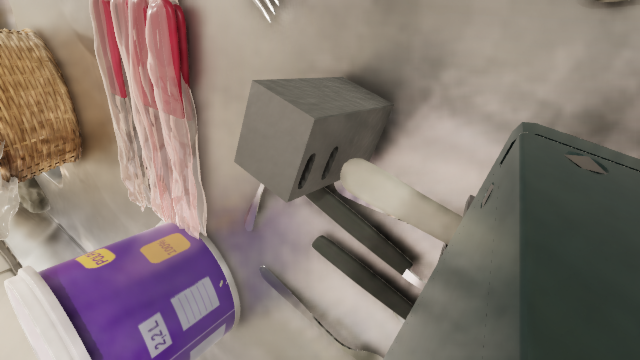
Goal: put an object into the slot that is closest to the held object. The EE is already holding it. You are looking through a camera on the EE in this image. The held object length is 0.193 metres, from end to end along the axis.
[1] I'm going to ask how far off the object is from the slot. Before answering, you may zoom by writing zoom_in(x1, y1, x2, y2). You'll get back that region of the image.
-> zoom_in(290, 60, 490, 260)
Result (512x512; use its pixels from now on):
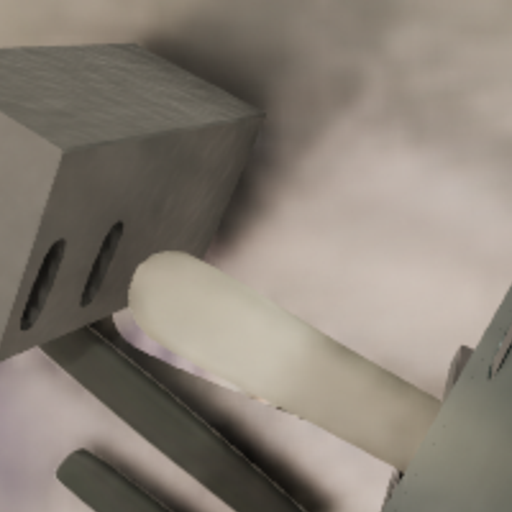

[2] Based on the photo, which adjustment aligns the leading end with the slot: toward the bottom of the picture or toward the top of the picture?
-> Down

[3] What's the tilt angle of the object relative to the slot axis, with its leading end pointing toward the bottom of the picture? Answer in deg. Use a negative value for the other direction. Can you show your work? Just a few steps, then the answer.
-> Leading end at (133, 277)
50 mm back along its center line: (369, 408)
If it were straight, that would be at (356, 426)
The difference has a component of 22.2 px toward the top of the picture
At about 5.82 px/mm, that's 22.2 / 5.82 = 3.8 mm
Its back end leans asin(3.8 / 50) = 4° that way, so its leading end points toward the bottom of the picture
So: +4

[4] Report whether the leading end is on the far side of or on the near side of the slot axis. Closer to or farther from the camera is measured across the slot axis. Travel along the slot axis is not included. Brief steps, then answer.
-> Leading end at (133, 277), slot at (101, 265)
Gap along the axis ≈ 8.9 mm
Pushed straight in, it lands at (98, 254)
Its miss has a component of 8.3 px to the near side
Scale that way ≈ 2.12 px/mm
Offset = 8.3 / 2.12 = 3.9 mm
So: Near side

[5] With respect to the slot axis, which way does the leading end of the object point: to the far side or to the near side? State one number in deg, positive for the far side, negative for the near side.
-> -1

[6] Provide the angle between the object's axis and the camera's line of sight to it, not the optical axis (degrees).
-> 69°
